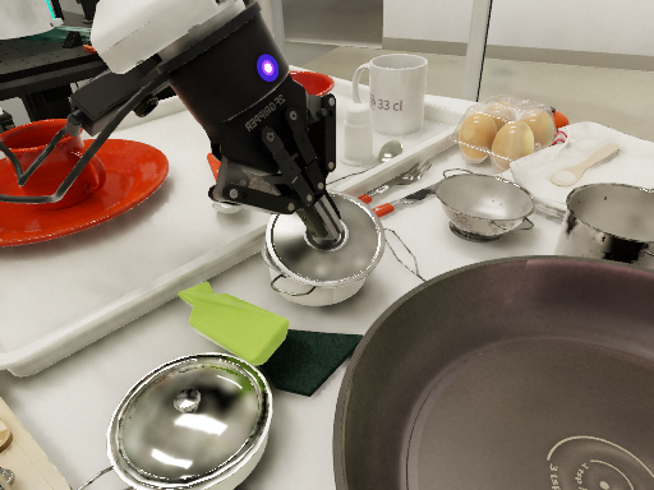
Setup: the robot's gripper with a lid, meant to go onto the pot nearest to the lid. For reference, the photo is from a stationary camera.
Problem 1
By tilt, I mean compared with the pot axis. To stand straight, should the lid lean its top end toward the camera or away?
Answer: away

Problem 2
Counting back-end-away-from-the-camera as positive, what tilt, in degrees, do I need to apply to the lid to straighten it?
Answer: 20.7 degrees

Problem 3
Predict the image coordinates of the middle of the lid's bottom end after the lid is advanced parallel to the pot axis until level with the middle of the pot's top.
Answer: [326, 253]

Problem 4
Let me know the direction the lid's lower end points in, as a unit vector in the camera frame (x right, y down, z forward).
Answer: [-0.06, 0.56, 0.82]

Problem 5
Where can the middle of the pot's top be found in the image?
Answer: [317, 243]

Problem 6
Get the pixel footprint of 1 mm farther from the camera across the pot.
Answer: 0.6

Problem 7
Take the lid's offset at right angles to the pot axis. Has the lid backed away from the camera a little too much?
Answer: No

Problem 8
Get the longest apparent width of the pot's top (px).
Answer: 113 px

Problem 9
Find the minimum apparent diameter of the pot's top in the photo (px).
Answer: 65 px

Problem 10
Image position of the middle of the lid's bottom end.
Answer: [325, 236]

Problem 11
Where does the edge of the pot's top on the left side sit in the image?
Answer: [260, 246]

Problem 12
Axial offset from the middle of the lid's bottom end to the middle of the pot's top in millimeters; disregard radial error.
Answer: 17.9 mm

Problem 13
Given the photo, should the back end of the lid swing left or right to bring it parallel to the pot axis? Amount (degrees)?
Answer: left, 4.9 degrees
